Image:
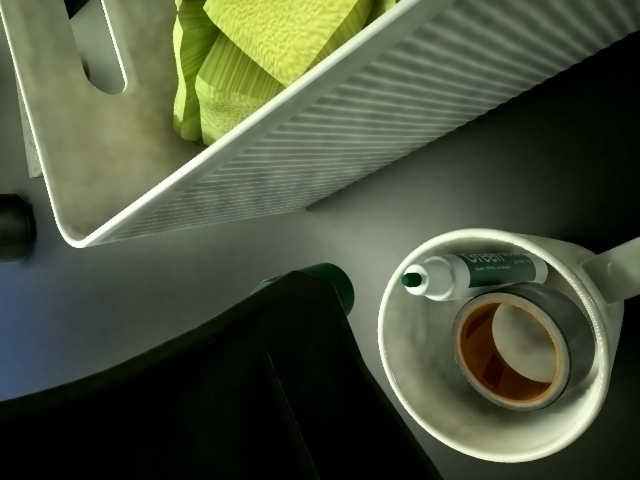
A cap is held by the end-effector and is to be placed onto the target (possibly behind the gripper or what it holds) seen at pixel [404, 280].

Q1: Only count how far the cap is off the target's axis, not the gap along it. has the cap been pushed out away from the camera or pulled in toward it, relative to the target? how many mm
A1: pulled in toward the camera, 0.7 mm
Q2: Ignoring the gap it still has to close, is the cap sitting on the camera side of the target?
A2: Yes
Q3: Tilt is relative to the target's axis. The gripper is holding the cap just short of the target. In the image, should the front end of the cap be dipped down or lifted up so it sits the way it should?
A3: down
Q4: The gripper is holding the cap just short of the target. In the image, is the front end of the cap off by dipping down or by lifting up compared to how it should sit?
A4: up
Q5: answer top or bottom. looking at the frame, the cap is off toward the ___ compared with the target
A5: top
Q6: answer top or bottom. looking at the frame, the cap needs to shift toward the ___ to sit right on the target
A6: bottom
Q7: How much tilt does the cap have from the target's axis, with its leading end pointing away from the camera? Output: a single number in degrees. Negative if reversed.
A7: 0.6
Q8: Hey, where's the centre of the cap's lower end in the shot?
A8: (330, 291)
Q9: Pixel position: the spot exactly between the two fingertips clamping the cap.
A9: (288, 304)
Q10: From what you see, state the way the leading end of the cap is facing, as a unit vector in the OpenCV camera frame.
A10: [0.58, -0.19, 0.79]
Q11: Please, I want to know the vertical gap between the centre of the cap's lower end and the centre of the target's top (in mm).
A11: 42.7 mm
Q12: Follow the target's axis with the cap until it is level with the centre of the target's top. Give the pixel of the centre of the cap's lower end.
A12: (404, 274)
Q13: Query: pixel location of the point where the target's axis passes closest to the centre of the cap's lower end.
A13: (330, 299)
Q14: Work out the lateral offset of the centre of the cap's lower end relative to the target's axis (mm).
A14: 2.4 mm
